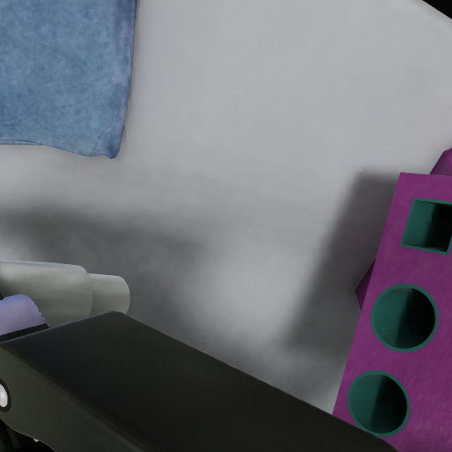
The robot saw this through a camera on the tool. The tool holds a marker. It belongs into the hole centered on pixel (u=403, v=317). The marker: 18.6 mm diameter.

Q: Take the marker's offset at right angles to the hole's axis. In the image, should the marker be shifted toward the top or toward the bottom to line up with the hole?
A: Toward the bottom
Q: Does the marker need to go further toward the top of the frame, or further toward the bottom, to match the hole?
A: Further toward the bottom
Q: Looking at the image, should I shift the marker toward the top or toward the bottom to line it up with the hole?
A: Shift it toward the bottom of the image.
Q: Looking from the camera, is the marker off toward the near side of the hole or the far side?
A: Far side
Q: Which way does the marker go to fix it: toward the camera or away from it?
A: Toward the camera, 13.6 mm.
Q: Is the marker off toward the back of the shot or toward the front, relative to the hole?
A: Toward the back
